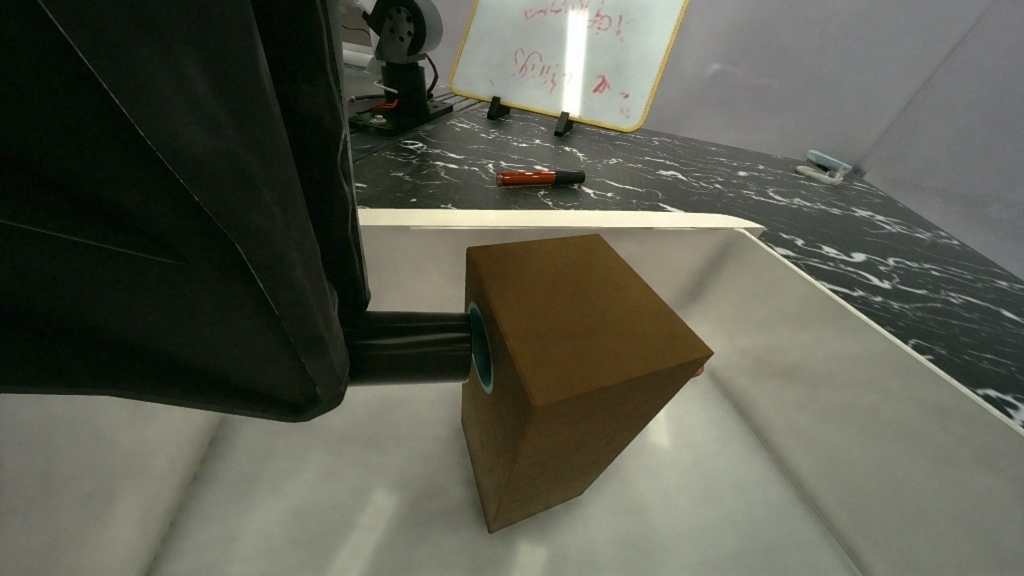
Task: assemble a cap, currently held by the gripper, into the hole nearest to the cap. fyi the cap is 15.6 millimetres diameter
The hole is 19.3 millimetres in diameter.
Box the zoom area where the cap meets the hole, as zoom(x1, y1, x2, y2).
zoom(310, 230, 560, 480)
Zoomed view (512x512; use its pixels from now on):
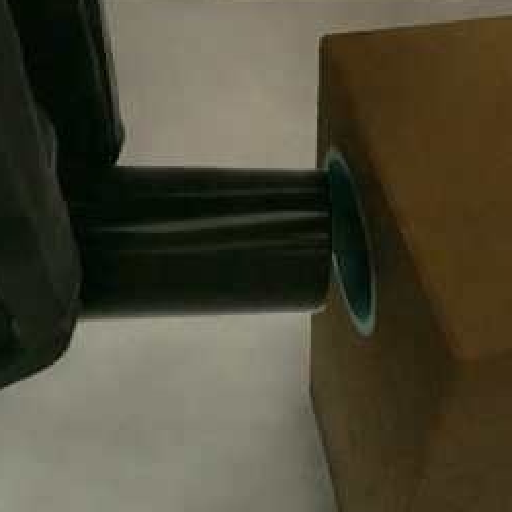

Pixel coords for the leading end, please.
(323, 239)

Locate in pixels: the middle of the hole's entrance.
(346, 239)

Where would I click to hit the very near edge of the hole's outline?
(365, 235)

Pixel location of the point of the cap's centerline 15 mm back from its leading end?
(180, 240)

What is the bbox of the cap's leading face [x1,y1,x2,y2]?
[315, 169, 334, 312]

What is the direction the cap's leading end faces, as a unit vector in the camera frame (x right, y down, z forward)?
[0.96, 0.04, 0.27]

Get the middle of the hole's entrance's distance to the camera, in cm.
7.6 cm

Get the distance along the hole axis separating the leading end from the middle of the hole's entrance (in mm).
3.2

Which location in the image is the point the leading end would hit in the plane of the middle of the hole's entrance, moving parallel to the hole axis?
(351, 233)

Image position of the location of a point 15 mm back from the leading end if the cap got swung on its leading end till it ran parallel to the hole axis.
(181, 269)

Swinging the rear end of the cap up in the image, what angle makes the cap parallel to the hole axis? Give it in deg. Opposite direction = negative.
-11.3

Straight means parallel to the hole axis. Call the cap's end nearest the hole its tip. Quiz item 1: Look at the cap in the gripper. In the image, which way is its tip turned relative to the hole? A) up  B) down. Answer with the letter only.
B

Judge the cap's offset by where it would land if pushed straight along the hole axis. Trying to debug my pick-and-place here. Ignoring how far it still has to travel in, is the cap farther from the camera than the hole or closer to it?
Closer

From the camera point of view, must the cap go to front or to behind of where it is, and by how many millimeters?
To behind, 3.3 mm
